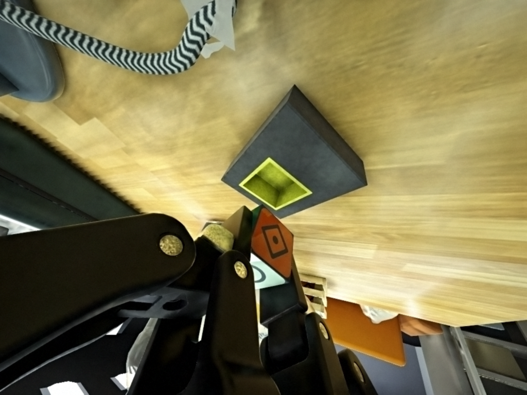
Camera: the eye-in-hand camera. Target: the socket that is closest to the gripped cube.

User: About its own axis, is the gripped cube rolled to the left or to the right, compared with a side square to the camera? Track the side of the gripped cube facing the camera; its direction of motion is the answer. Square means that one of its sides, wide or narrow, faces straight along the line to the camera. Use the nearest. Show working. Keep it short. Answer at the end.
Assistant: Across its leading end, its midline runs from (245, 214) to (276, 242)
Square to the camera, that would run from (239, 222) to (283, 235)
So it's rolled about 36° to the right
=> Right
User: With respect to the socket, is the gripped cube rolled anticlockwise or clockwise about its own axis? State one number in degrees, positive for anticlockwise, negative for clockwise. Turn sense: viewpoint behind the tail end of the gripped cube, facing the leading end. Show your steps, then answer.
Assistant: Across its leading end, its midline runs from (245, 214) to (276, 242)
Matched to the socket, that would run from (243, 215) to (277, 241)
So it's rolled about 6° clockwise
=> -6
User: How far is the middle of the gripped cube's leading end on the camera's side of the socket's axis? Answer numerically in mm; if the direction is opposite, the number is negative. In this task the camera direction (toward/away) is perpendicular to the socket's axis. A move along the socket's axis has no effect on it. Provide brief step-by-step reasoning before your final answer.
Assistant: Leading end at (261, 228), socket at (273, 188)
Gap along the axis ≈ 25.7 mm
Pushed straight in, it lands at (270, 197)
Its miss has a component of 9.1 px further from the camera
Scale that way ≈ 0.88 px/mm
Offset = 9.1 / 0.88 = 10.3 mm
=> -10.3
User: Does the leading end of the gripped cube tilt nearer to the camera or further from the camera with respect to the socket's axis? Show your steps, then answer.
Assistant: Leading end at (261, 228)
20 mm back along its center line: (253, 256)
If it were straight, that would be at (251, 260)
The difference has a component of 2.6 px nearer to the camera
At about 0.47 px/mm, that's 2.6 / 0.47 = 5.5 mm
Its tail end leans asin(5.5 / 20) = 16° that way, so its leading end points further from the camera
=> Further
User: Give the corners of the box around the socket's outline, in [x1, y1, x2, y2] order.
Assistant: [242, 161, 307, 207]
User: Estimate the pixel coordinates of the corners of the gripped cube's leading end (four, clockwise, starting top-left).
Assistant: (230, 222), (262, 203), (294, 234), (260, 248)
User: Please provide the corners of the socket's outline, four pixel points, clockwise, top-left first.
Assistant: (242, 185), (269, 161), (307, 192), (275, 207)
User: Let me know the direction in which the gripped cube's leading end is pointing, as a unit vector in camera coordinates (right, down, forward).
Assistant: [0.21, -0.58, 0.79]
